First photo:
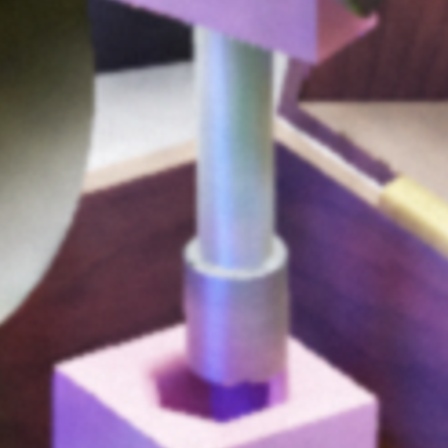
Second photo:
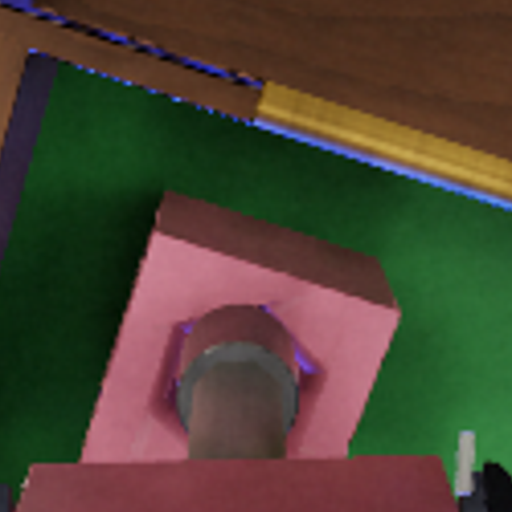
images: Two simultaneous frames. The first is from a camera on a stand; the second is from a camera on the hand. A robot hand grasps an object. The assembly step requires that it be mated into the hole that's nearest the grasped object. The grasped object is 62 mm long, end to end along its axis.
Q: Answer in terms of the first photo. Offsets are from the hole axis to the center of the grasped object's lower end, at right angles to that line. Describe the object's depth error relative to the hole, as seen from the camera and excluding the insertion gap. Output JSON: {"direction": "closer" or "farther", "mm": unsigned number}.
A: {"direction": "farther", "mm": 3.0}
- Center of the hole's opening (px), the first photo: (215, 381)
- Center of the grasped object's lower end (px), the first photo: (237, 360)
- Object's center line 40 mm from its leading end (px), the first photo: (234, 41)
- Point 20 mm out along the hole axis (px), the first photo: (217, 222)
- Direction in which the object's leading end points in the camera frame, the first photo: [0.00, 0.85, 0.52]
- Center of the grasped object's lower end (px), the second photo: (238, 357)
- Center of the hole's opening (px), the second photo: (236, 390)
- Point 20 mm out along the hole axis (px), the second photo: (236, 454)
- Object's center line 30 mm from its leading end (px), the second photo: (236, 462)
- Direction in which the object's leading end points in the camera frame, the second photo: [0.07, -0.38, 0.92]
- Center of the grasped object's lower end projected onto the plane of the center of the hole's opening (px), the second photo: (238, 354)
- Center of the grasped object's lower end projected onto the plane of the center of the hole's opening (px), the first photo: (237, 369)
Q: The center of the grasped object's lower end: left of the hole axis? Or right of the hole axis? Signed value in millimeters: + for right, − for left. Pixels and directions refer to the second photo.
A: 0.2
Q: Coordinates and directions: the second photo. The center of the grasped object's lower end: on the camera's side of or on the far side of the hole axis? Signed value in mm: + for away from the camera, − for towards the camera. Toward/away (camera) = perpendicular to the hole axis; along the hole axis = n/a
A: -3.8
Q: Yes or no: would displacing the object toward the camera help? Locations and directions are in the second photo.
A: No
